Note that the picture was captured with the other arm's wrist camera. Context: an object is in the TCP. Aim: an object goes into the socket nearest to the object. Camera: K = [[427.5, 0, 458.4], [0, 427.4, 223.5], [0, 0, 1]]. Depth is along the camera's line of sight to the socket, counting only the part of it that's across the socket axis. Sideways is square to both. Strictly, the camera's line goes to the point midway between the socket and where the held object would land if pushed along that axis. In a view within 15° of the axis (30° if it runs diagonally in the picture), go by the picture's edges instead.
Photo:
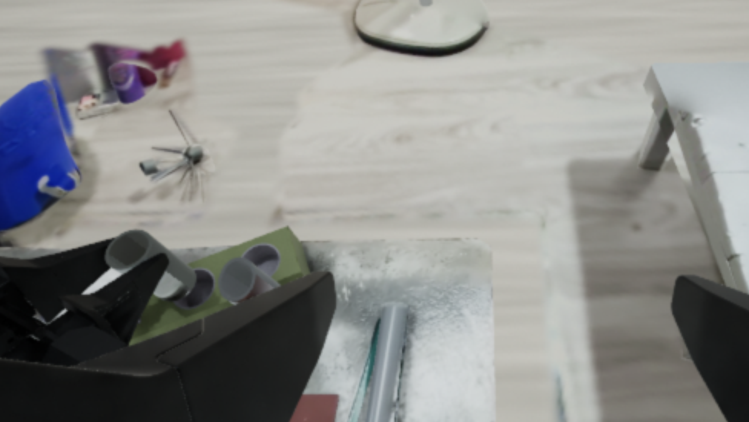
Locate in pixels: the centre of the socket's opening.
[193, 288]

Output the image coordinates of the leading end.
[176, 283]

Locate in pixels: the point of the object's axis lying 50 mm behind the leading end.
[139, 256]

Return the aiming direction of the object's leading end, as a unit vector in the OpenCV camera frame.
[0.01, 0.53, 0.85]

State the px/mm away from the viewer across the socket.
0.9

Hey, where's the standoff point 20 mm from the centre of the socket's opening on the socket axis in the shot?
[180, 279]

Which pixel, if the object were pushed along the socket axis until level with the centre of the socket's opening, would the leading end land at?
[183, 287]

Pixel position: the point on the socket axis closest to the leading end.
[186, 283]

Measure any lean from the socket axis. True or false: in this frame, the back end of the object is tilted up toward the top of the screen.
True

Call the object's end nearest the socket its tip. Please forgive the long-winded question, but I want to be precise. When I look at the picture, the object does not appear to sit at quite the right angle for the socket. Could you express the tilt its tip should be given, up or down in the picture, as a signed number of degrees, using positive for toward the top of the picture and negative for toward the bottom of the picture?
+2°

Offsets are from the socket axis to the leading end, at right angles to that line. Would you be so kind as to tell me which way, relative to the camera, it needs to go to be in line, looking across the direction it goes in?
Toward the camera

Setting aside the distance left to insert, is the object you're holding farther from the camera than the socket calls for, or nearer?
Farther
